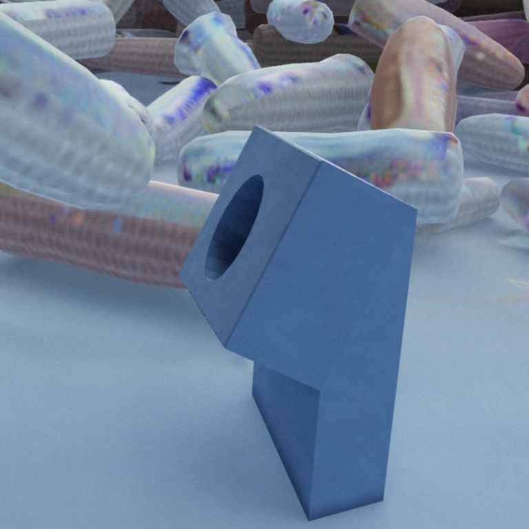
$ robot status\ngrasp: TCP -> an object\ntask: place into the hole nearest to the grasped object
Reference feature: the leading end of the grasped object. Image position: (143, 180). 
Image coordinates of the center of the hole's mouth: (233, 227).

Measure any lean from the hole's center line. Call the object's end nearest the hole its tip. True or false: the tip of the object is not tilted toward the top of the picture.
True
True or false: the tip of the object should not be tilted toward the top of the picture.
False
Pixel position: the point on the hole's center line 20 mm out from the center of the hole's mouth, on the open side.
(180, 201)
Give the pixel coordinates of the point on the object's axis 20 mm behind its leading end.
(90, 150)
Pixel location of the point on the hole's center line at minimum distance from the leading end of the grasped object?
(142, 183)
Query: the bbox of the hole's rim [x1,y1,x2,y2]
[204, 174, 263, 281]
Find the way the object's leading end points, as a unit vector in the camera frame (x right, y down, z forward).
[0.77, 0.44, 0.45]
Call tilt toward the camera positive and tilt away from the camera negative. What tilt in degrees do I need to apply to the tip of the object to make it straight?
+8.5°
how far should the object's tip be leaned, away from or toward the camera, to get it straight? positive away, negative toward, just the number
-8.5°
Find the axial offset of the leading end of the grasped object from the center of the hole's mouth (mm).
33.6 mm
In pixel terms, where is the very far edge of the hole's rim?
(219, 220)
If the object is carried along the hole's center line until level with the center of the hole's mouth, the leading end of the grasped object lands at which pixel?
(233, 224)
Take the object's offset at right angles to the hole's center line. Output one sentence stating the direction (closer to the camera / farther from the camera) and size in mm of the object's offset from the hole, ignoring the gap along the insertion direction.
The object is 2.0 mm farther from the camera.
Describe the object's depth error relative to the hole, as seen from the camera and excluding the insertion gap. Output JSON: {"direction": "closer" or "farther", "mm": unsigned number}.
{"direction": "farther", "mm": 2.0}
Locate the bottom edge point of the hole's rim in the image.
(207, 280)
